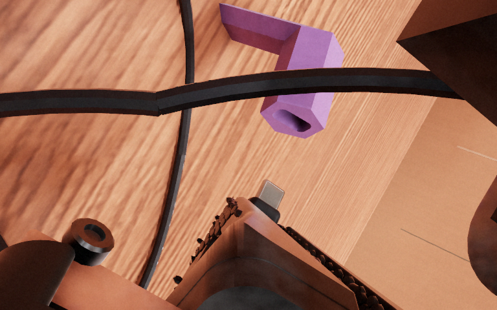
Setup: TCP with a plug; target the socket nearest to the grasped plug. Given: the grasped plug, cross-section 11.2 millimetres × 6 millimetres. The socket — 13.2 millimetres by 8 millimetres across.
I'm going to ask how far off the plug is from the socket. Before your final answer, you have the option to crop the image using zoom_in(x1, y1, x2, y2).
zoom_in(220, 60, 380, 220)
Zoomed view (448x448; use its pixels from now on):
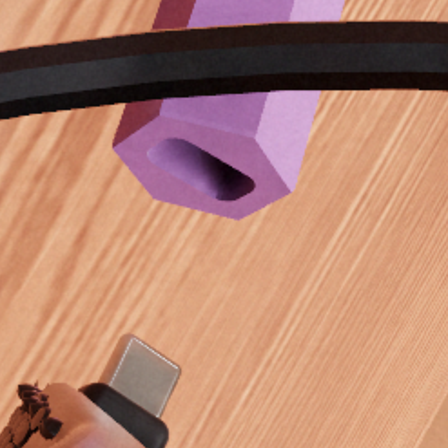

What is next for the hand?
Tilt the plug's back end 8° right, pivoting on its leading end. Move the plug 0.8 mm left and 2.1 mm away from the camera. Then slide it straight in.

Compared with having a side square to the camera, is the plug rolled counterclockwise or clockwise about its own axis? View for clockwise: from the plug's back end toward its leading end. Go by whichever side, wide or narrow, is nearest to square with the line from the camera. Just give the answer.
Clockwise

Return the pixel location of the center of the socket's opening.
(201, 170)

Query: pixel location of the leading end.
(153, 349)

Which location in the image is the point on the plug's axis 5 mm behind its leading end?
(135, 387)

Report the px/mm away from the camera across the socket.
4.3

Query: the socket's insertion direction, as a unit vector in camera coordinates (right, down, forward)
[0.29, -0.85, 0.43]

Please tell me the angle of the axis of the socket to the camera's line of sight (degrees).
59°

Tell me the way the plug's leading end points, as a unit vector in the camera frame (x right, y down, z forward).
[0.42, -0.81, 0.40]

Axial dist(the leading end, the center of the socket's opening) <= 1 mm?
No

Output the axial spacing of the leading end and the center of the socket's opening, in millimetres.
25.3 mm

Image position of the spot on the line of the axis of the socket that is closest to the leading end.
(145, 354)

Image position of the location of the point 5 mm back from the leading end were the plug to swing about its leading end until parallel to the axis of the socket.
(141, 389)

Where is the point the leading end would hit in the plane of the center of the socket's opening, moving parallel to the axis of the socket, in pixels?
(209, 163)
